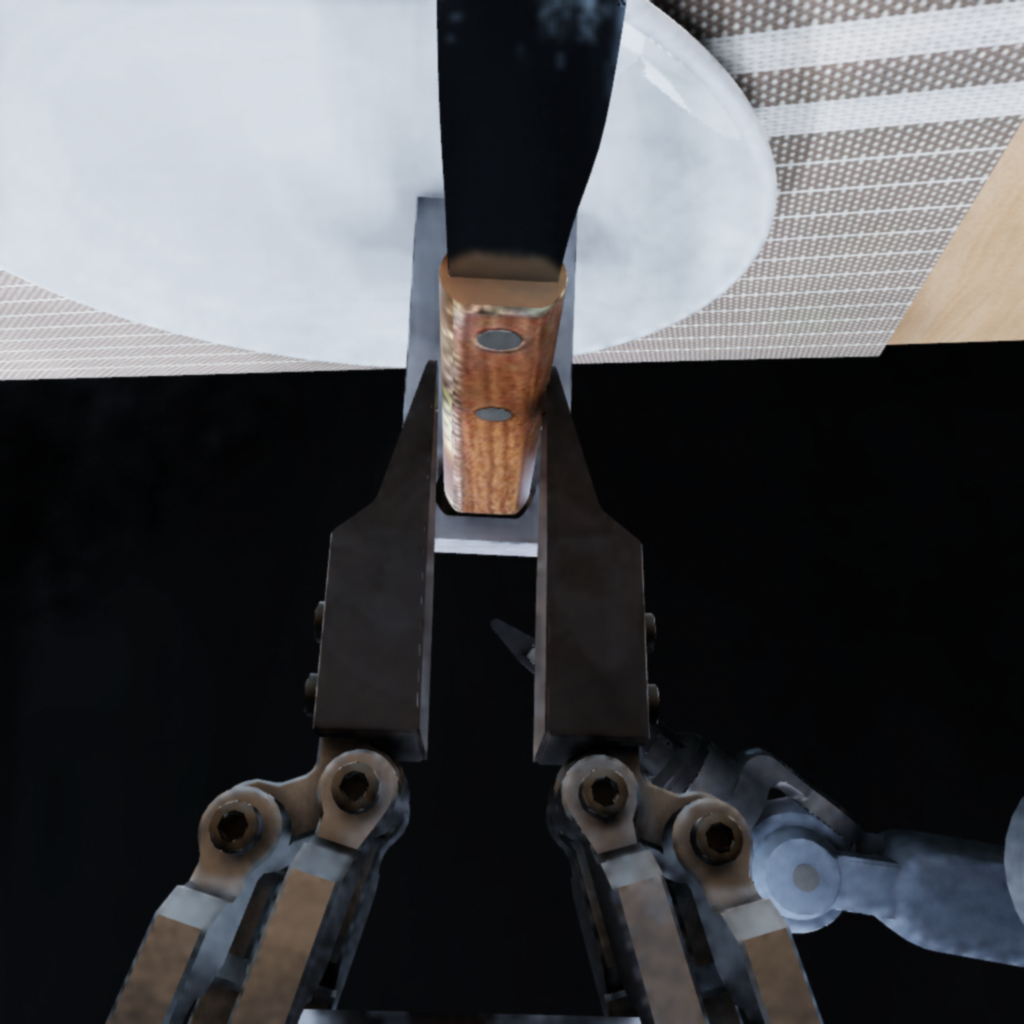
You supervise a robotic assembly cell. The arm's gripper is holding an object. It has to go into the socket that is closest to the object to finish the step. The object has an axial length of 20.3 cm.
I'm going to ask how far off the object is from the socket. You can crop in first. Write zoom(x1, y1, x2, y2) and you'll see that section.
zoom(360, 380, 580, 600)
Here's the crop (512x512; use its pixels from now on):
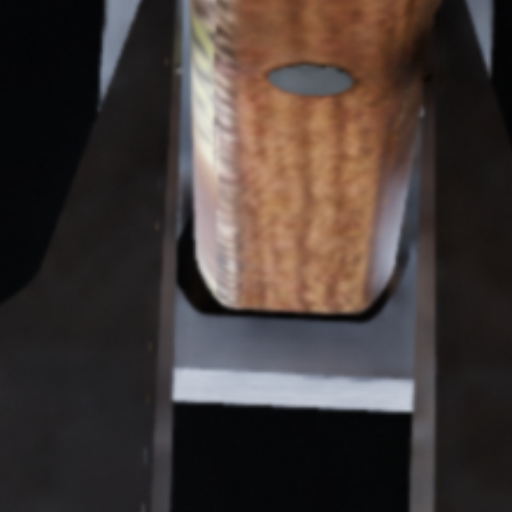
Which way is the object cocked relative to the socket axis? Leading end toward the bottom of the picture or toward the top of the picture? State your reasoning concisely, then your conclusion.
Leading end at (294, 256)
50 mm back along its center line: (309, 76)
If it were straight, that would be at (319, 151)
The difference has a component of 75.3 px toward the top of the picture
At about 13.12 px/mm, that's 75.3 / 13.12 = 5.7 mm
Its back end leans asin(5.7 / 50) = 7° that way, so its leading end points toward the bottom of the picture
Answer: down
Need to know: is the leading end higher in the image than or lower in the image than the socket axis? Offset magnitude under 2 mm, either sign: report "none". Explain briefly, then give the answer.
Leading end at (294, 256), socket at (287, 233)
Gap along the axis ≈ 2.1 mm
Pushed straight in, it lands at (294, 259)
Its miss has a component of 26.5 px toward the bottom of the picture
Scale that way ≈ 9.84 px/mm
Offset = 26.5 / 9.84 = 2.7 mm
Answer: lower
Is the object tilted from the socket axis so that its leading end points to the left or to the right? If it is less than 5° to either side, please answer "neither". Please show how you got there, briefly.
Leading end at (294, 256)
50 mm back along its center line: (309, 76)
If it were straight, that would be at (319, 151)
The difference has a component of 9.5 px to the left
At about 13.4 px/mm, that's 9.5 / 13.4 = 0.7 mm
Its back end leans asin(0.7 / 50) = 1° that way, so its leading end points to the right
Answer: neither
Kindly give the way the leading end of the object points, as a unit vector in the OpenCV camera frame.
[-0.05, 0.24, 0.97]
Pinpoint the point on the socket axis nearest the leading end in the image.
(288, 229)
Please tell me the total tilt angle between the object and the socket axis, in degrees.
7°
